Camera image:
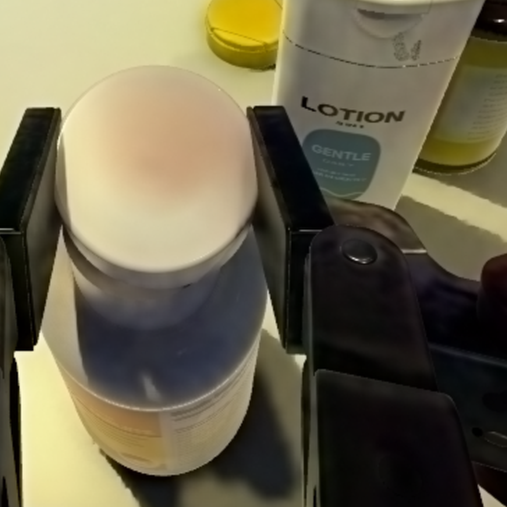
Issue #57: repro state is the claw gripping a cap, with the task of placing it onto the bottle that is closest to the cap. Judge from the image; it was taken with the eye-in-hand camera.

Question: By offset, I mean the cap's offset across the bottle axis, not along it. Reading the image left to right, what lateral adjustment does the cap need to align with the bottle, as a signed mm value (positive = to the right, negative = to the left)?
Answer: -3.7 mm
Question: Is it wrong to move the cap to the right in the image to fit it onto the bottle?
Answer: Yes
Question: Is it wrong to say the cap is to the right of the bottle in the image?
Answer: No
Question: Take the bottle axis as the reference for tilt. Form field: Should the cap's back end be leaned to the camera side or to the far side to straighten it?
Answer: The back end should be leaned 11° to the far side.
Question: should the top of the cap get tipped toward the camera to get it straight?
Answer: no
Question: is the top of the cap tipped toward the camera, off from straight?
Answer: yes
